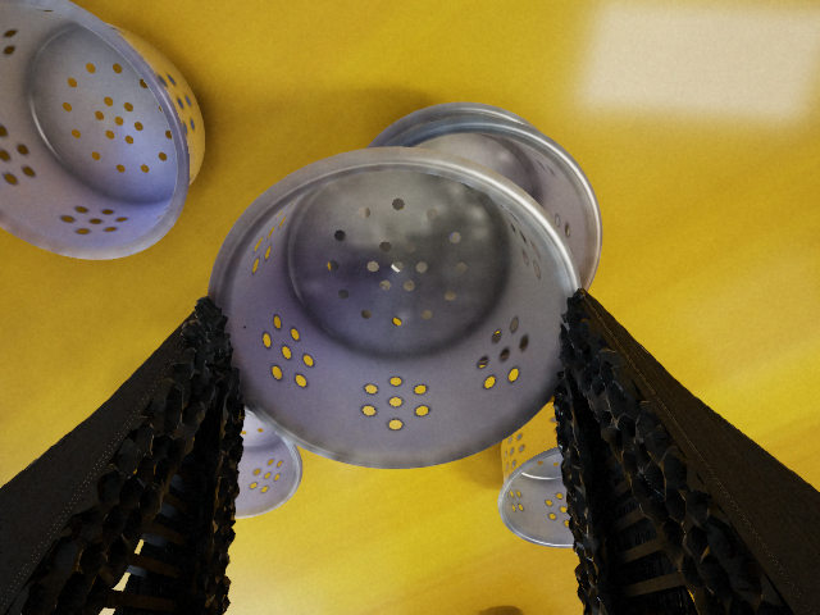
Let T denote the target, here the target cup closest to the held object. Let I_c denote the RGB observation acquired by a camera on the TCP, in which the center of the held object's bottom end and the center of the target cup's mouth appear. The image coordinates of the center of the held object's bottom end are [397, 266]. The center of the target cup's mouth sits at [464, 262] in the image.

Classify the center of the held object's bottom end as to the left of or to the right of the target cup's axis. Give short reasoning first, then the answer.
Leading end at [397, 266], target cup at [464, 262]
Gap along the axis ≈ 2.9 mm
Pushed straight in, it lands at [397, 261]
Its miss has a component of 66.6 px left
Scale that way ≈ 3.67 px/mm
Offset = 66.6 / 3.67 = 18.1 mm
So: left
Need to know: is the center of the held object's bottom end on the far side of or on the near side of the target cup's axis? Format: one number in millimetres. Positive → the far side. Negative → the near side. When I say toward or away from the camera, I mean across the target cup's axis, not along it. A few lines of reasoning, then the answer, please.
Leading end at [397, 266], target cup at [464, 262]
Gap along the axis ≈ 2.9 mm
Pushed straight in, it lands at [397, 261]
Its miss has a component of 9.3 px to the near side
Scale that way ≈ 3.33 px/mm
Offset = 9.3 / 3.33 = 2.8 mm
So: -2.8
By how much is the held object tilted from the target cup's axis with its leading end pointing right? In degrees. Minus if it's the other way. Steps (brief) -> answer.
Leading end at [397, 266]
30 mm back along its center line: [397, 325]
If it were straight, that would be at [395, 327]
The difference has a component of 1.6 px right
At about 4.72 px/mm, that's 1.6 / 4.72 = 0.3 mm
Its back end leans asin(0.3 / 30) = 1° that way, so its leading end points left
So: -1
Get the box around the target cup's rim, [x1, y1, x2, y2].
[341, 133, 589, 360]
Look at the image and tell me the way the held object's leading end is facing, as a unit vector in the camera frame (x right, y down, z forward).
[-0.02, -0.50, 0.87]
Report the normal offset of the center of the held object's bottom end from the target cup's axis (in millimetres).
18.4 mm
